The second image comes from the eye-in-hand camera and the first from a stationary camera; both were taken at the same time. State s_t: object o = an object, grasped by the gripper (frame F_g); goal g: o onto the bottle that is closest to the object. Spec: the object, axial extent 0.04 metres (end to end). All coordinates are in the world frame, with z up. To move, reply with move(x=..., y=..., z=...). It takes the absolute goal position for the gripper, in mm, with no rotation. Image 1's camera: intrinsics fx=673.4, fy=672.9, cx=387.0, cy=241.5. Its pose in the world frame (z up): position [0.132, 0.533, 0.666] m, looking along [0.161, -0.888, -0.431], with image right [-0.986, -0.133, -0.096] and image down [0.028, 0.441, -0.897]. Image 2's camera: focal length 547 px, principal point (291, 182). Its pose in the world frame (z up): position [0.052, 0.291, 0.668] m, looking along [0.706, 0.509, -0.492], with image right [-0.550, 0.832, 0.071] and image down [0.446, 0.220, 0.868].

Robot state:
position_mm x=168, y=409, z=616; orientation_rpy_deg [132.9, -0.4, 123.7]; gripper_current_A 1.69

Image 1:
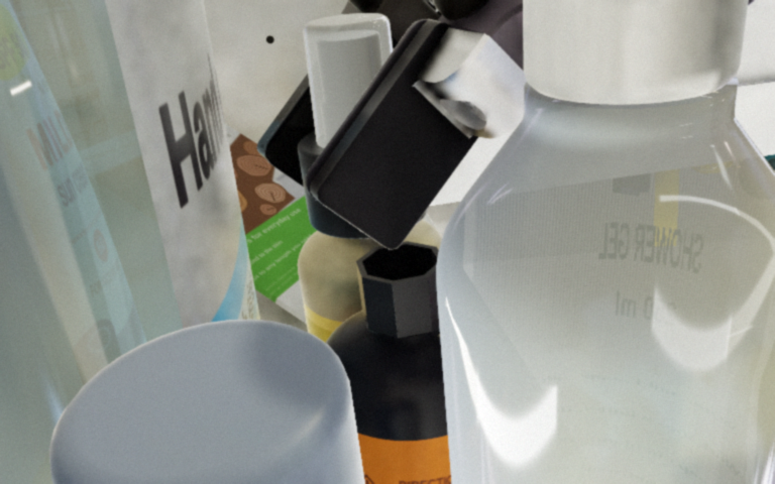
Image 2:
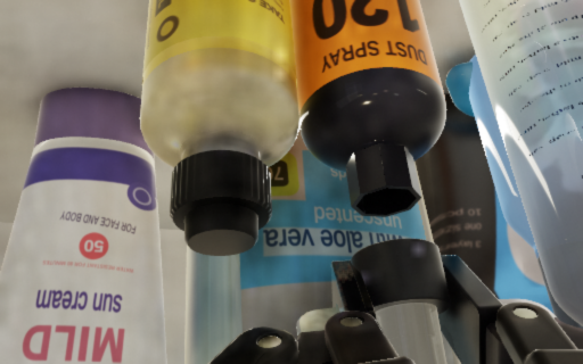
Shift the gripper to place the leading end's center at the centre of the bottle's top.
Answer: move(x=163, y=404, z=602)

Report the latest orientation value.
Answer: [132.9, -0.4, 123.7]

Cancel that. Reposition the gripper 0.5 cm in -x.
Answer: move(x=163, y=409, z=616)
